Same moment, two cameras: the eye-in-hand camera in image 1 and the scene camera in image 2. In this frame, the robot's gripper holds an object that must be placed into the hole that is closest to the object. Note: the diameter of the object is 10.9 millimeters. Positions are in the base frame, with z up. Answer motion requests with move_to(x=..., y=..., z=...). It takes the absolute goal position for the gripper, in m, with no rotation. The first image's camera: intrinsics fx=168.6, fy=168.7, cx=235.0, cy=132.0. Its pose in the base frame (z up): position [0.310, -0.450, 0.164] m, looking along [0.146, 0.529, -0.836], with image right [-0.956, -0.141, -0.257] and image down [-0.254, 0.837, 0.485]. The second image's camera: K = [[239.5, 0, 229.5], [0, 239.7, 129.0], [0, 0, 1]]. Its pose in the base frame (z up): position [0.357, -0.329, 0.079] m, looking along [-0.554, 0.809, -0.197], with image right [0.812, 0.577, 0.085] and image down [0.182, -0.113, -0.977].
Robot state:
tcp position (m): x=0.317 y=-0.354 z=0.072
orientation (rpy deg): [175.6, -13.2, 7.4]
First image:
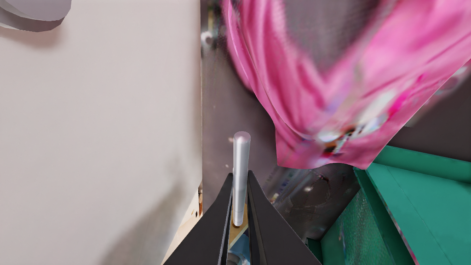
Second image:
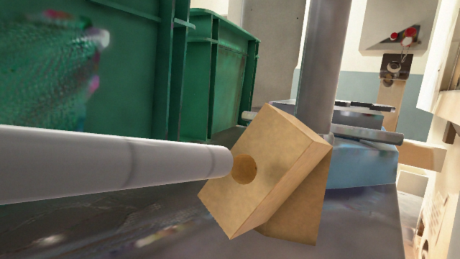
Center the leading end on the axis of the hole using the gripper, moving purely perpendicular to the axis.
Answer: move_to(x=0.318, y=-0.355, z=0.069)
